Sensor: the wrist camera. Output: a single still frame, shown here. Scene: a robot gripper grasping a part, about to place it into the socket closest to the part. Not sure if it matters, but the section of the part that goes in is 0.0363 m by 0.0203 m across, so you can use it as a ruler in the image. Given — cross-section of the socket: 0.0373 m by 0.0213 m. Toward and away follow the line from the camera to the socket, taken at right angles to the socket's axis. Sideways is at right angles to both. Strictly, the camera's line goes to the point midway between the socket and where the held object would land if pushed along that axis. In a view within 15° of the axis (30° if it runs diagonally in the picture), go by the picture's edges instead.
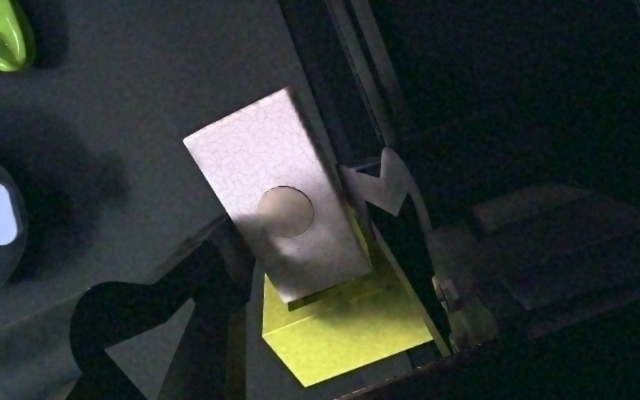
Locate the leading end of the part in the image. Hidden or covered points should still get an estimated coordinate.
(327, 273)

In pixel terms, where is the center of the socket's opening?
(328, 275)

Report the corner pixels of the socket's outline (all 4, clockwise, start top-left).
(286, 274), (364, 242), (377, 276), (288, 312)

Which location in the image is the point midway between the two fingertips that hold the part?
(295, 204)

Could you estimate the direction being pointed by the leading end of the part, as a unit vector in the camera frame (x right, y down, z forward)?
[0.42, 0.84, 0.35]

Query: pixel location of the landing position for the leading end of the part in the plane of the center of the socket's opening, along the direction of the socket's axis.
(330, 278)

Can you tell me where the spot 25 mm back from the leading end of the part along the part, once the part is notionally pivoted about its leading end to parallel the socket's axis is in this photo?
(301, 227)

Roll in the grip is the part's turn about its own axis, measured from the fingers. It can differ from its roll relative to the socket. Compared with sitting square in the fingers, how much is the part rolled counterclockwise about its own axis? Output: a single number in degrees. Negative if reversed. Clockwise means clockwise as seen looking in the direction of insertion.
-6

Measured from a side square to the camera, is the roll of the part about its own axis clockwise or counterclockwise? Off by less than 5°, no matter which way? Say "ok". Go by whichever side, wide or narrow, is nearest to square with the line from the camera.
Clockwise

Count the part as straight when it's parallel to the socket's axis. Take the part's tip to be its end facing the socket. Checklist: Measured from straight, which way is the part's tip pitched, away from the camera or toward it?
The tip is pitched 9° toward the camera.

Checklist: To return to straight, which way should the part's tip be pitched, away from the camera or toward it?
The tip should be pitched 9° away from the camera.

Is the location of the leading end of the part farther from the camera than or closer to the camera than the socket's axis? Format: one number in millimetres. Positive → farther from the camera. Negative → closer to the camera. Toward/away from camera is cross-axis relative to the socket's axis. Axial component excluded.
-2

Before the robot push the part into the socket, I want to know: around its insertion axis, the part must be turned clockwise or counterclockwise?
Counterclockwise

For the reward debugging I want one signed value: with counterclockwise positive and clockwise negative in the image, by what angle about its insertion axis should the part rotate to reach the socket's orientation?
4°

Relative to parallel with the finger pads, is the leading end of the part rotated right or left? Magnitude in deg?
2° right

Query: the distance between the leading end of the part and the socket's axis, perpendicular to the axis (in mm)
2
